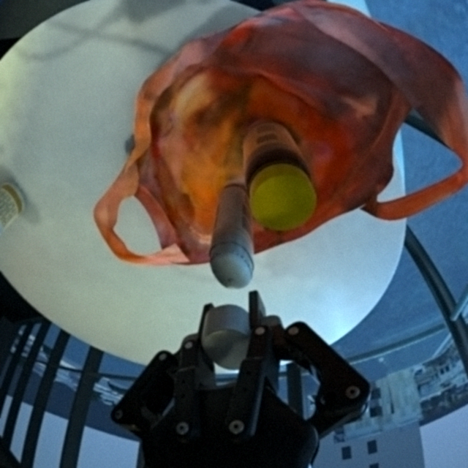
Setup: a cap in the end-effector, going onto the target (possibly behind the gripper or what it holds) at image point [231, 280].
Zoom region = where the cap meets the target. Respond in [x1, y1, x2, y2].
[190, 250, 320, 380]
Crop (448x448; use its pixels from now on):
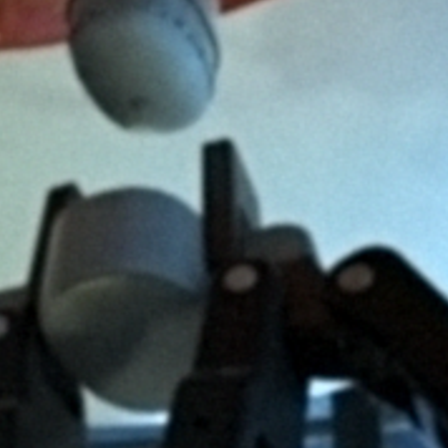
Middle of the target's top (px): [141, 105]
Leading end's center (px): [145, 269]
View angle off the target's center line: 52°
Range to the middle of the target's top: 17.4 cm
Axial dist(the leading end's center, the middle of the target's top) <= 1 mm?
No
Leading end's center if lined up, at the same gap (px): [133, 249]
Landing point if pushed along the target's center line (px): [151, 129]
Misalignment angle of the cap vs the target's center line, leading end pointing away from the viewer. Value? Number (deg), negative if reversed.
17
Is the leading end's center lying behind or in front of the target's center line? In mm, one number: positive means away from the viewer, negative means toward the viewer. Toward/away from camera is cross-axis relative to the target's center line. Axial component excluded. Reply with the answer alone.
8.3
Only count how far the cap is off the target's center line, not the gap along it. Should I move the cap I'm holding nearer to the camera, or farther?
I should move it nearer.
